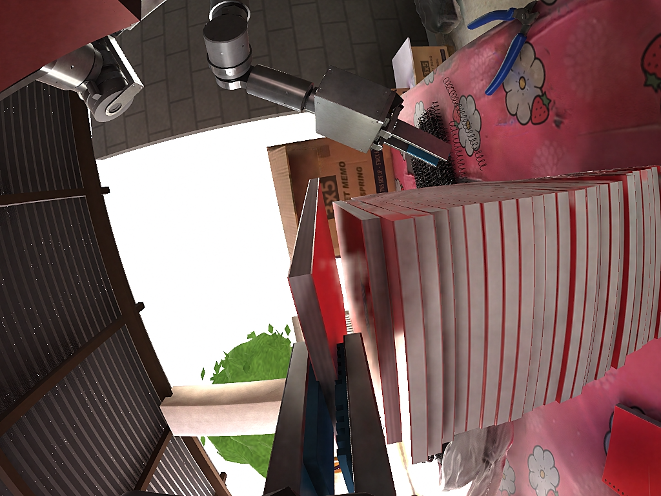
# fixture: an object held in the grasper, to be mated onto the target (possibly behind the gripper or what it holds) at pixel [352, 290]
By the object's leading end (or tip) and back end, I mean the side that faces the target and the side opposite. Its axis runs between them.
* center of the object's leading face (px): (335,291)
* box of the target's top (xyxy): [332, 201, 387, 446]
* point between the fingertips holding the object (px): (333,367)
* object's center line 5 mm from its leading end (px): (324,293)
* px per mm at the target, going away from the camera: 0.2
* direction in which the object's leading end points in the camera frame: [0.98, -0.18, -0.05]
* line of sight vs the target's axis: 85.8°
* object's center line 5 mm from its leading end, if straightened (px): (324,293)
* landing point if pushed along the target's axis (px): (354,288)
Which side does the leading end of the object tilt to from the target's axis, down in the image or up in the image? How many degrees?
up, 0.9°
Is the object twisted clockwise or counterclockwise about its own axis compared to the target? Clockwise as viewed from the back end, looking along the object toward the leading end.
clockwise
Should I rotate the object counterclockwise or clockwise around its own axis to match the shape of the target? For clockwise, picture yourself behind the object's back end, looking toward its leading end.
counterclockwise
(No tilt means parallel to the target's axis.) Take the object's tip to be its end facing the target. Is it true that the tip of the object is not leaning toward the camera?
No
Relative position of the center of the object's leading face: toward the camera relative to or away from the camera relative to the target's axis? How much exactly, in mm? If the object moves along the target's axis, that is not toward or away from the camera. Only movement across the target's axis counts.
Hard to tell from this view: somewhere between 33.0 mm toward and 6.0 mm toward. I'd look again from closer, or from another side.
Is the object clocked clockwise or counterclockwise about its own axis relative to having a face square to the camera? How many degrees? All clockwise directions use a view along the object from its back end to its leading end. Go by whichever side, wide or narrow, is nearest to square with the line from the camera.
clockwise, 28.3°
